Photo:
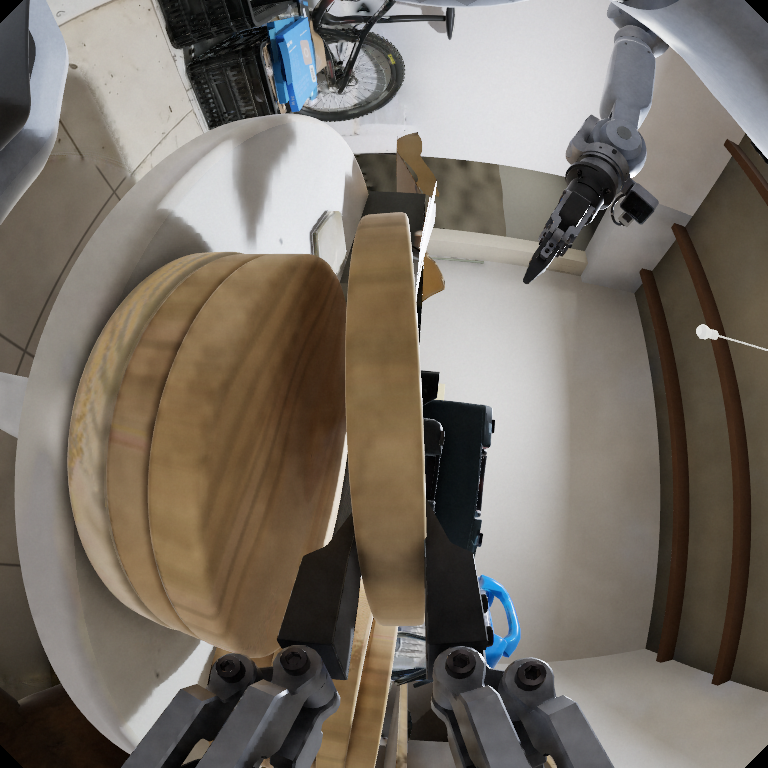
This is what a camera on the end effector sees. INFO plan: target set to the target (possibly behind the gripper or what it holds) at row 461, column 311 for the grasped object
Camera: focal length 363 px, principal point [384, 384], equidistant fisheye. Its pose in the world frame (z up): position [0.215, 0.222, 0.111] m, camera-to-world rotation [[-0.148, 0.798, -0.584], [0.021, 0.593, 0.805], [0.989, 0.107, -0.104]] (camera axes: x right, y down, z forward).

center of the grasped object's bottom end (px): [381, 420]
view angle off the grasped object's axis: 85°
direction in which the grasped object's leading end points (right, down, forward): [-1.00, 0.05, 0.08]
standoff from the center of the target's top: 33.2 mm
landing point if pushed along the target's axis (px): [320, 412]
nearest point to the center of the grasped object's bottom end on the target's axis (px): [374, 470]
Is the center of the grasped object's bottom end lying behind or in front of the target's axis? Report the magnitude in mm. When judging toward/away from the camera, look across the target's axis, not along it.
behind, 6.6 mm
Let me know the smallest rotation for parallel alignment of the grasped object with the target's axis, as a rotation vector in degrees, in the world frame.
[-4, 8, 0]
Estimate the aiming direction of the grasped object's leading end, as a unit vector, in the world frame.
[0.14, 0.07, -0.99]
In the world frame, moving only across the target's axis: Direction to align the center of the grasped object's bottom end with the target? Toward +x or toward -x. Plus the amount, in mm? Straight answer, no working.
+x, 26.5 mm
